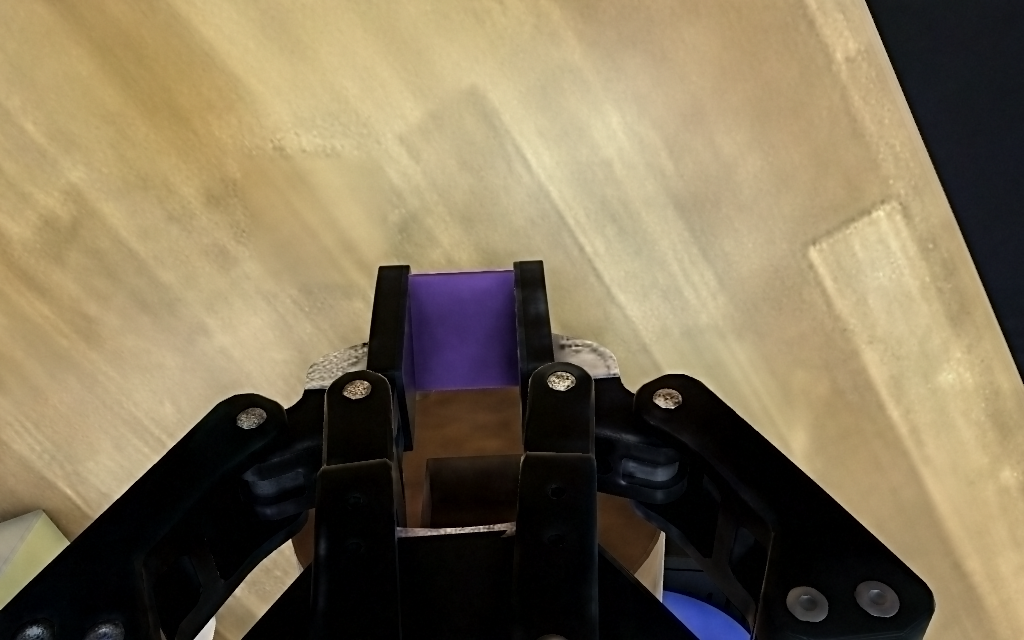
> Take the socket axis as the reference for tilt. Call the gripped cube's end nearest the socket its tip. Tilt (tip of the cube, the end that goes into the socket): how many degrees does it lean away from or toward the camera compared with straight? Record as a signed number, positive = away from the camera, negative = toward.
-25°
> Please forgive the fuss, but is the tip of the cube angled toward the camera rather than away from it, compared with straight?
Yes
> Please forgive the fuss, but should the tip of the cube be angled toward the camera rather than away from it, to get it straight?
No
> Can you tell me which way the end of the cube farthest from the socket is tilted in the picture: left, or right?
Right
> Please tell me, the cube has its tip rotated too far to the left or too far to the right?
Too far to the left.
